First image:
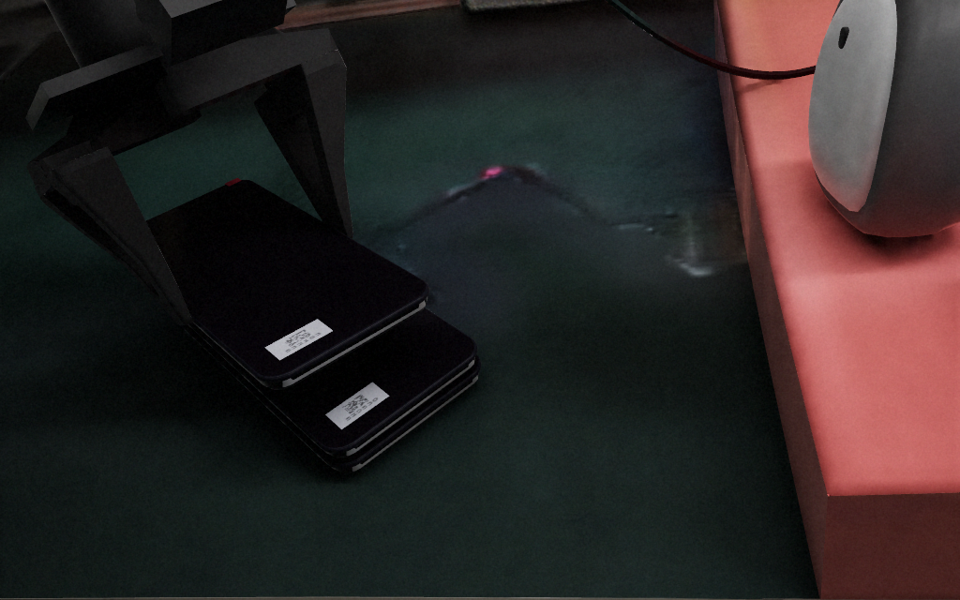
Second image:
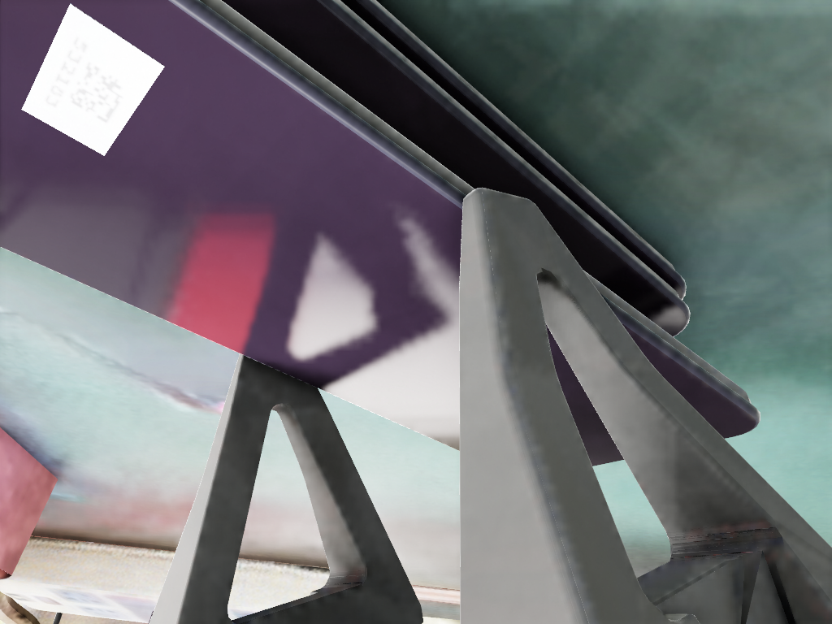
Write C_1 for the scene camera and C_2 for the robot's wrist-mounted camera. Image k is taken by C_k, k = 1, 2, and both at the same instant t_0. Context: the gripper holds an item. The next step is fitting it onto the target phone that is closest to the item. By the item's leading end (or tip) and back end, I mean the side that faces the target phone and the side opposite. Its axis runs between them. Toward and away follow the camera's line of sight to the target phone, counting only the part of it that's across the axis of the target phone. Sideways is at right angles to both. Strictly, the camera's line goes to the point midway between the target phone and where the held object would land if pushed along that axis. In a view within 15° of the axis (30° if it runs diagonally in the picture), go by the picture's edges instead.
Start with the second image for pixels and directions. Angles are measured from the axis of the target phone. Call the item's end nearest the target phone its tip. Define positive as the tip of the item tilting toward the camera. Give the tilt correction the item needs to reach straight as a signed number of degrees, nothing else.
-6
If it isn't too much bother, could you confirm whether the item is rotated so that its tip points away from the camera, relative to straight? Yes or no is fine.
No
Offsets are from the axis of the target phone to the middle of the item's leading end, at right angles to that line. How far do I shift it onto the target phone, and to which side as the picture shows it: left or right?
13.0 mm to the left
